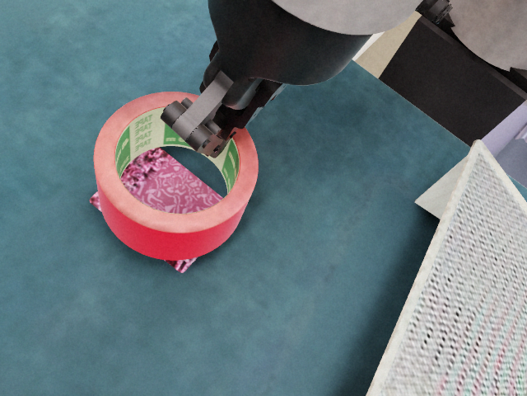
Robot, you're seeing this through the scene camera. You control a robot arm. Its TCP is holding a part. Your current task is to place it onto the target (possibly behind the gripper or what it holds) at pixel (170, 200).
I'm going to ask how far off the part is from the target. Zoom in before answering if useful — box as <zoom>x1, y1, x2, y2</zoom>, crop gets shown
<zoom>50, 116, 330, 396</zoom>
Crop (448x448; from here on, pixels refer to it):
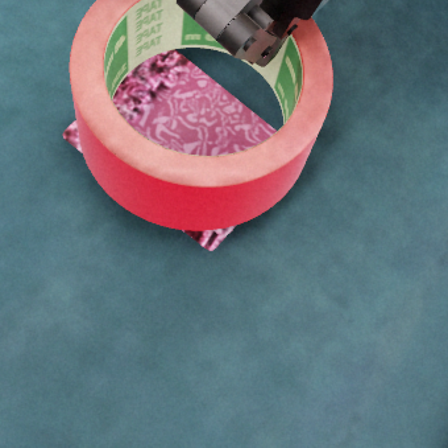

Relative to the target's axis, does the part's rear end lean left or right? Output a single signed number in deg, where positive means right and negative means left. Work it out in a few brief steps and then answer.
Lower end at (198, 122)
30 mm back along its center line: (202, 88)
If it were straight, that would be at (204, 89)
The difference has a component of 1.1 px left
At about 2.51 px/mm, that's 1.1 / 2.51 = 0.4 mm
Its rear end leans asin(0.4 / 30) = 1° that way, so its lower end points right
=> -1

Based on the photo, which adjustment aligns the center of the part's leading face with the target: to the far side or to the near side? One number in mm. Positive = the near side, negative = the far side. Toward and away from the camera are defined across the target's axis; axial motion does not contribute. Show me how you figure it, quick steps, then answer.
Lower end at (198, 122), target at (193, 135)
Gap along the axis ≈ 19.2 mm
Pushed straight on, it lands at (195, 140)
Its miss has a component of 5.0 px to the near side
Scale that way ≈ 1.97 px/mm
Offset = 5.0 / 1.97 = 2.5 mm
=> -2.5
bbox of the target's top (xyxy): [76, 40, 304, 240]
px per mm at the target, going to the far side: 2.0
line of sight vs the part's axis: 27 degrees
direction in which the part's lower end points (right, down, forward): [-0.22, 0.44, 0.87]
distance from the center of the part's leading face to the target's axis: 2.8 mm
